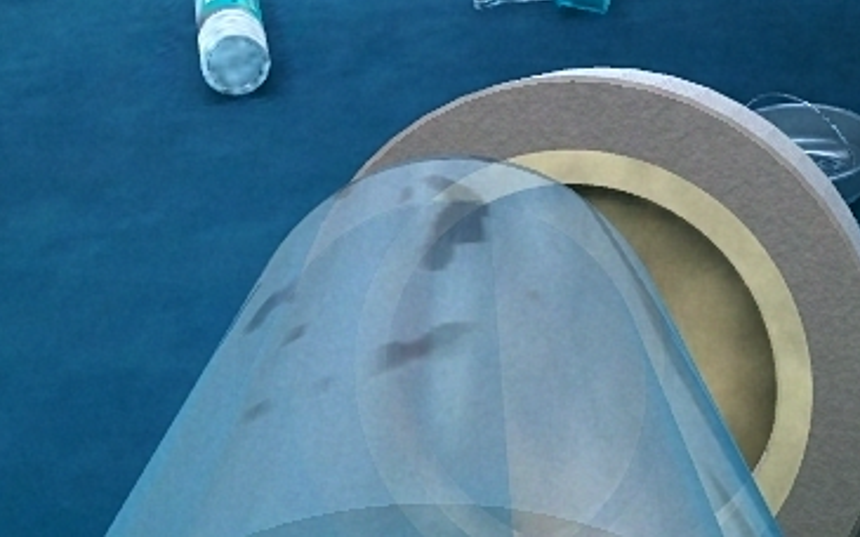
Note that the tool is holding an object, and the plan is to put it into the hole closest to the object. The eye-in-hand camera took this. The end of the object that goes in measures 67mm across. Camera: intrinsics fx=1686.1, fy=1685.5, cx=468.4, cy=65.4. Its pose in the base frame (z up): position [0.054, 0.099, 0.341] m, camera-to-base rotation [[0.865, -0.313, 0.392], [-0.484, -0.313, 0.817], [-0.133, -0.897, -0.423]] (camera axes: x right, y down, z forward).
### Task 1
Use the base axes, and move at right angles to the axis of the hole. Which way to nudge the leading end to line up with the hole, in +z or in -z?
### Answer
-z
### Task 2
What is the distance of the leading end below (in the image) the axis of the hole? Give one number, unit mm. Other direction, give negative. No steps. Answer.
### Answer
-10.0
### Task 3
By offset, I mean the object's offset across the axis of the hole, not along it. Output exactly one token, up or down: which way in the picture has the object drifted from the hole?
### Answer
up
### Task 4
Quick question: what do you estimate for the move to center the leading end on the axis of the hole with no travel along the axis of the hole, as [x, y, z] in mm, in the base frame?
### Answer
[7.0, -11.8, -9.7]
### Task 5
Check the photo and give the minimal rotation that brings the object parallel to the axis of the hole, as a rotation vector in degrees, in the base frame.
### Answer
[-6, -2, -13]
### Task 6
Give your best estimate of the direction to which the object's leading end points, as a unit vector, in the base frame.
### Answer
[0.42, 0.84, -0.35]
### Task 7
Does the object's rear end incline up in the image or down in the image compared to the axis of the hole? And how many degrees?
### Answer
2° down
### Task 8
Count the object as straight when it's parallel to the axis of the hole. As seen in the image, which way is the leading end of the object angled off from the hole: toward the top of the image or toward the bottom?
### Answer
top
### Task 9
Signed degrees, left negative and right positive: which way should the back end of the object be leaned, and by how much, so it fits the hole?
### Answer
-14°
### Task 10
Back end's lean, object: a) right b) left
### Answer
a
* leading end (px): (455, 360)
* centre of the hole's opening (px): (575, 381)
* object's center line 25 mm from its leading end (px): (454, 404)
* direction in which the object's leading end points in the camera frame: [0.00, -0.08, 1.00]
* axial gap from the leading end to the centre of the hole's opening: 33.1 mm
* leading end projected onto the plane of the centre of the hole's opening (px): (501, 321)
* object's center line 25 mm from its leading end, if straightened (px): (412, 396)
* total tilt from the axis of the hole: 14°
